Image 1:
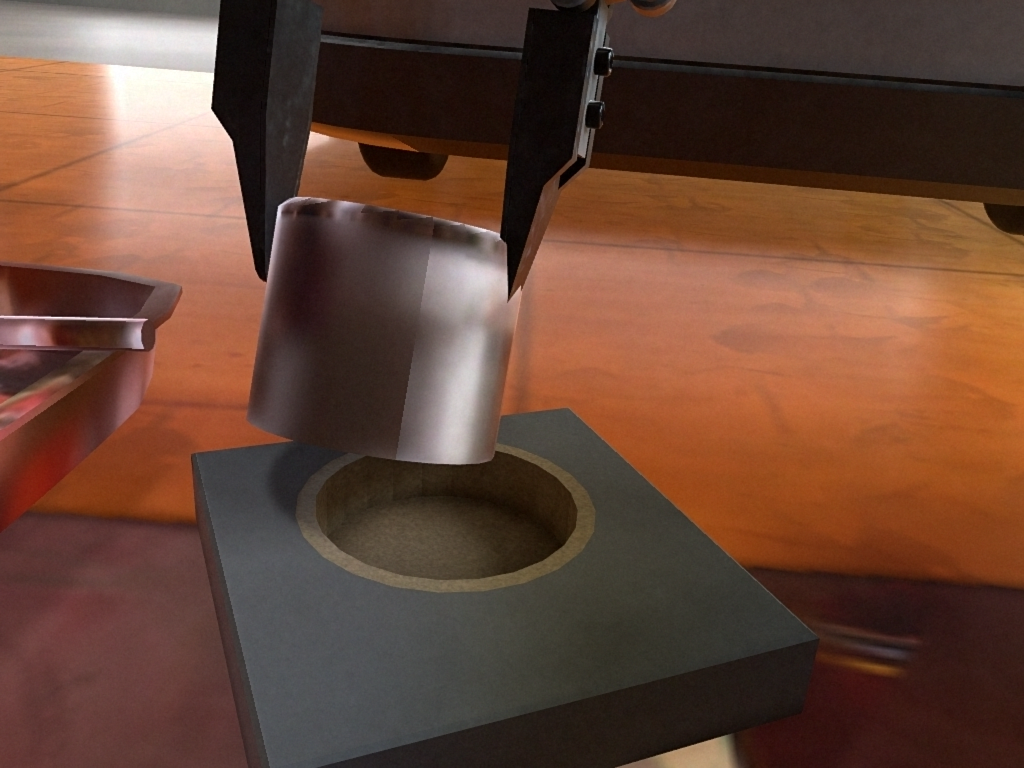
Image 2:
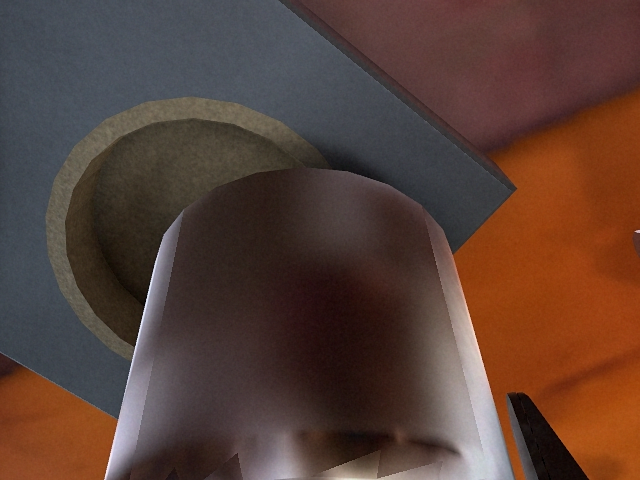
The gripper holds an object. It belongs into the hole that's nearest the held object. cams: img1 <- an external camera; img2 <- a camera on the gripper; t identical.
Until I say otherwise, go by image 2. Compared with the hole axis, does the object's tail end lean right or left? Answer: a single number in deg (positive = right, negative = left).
9

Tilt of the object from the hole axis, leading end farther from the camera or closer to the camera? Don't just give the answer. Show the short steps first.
If it were straight, the object would be seen about 29° from end-on
It's seen about 48° from end-on
Its tail end leans 48 - 29 = 19° farther from the camera, so its leading end points closer to the camera
=> Closer
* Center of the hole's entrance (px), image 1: (447, 503)
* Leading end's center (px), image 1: (372, 435)
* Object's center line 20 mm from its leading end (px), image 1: (387, 343)
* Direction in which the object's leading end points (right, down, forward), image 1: [-0.18, 0.98, 0.07]
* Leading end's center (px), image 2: (305, 285)
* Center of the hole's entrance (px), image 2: (204, 257)
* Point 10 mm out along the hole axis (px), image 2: (193, 281)
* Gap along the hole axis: 9.3 mm
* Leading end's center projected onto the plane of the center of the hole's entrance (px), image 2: (308, 263)
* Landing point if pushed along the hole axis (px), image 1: (372, 473)

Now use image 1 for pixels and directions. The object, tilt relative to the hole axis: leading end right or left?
Left

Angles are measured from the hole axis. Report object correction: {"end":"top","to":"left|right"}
{"end":"top","to":"left"}
